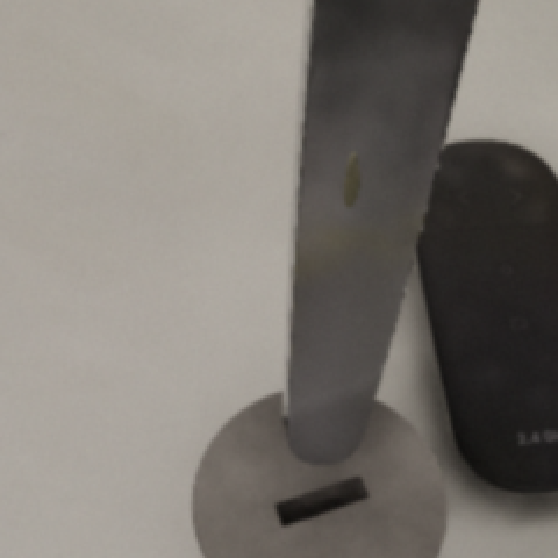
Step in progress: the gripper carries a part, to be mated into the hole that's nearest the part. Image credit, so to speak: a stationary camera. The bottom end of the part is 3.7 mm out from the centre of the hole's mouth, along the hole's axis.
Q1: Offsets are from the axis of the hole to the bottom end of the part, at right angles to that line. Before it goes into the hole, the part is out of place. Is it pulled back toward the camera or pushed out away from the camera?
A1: Pushed out
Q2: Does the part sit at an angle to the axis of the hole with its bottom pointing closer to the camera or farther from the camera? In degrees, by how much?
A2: 28.9 deg closer
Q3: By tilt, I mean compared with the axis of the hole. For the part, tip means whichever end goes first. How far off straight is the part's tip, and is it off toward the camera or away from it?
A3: 28.9°, toward the camera
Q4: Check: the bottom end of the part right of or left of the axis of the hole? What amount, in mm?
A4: 0 mm
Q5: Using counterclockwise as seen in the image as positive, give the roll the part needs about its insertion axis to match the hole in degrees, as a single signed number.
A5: 9.0
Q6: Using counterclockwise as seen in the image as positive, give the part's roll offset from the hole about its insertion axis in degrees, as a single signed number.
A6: -9.0
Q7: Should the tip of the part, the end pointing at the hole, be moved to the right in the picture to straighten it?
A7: Yes
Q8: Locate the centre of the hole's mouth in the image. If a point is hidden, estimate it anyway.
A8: (322, 500)
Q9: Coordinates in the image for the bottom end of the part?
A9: (319, 459)
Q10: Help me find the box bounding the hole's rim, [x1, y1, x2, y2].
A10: [273, 474, 369, 527]
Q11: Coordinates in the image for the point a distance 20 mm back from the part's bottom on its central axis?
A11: (340, 325)
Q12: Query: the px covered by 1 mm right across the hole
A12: 5.9
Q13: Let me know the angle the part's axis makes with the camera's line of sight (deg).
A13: 57.2
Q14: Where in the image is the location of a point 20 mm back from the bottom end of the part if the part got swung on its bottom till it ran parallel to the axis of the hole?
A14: (319, 377)
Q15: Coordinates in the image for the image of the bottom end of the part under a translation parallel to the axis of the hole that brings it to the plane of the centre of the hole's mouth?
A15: (319, 470)
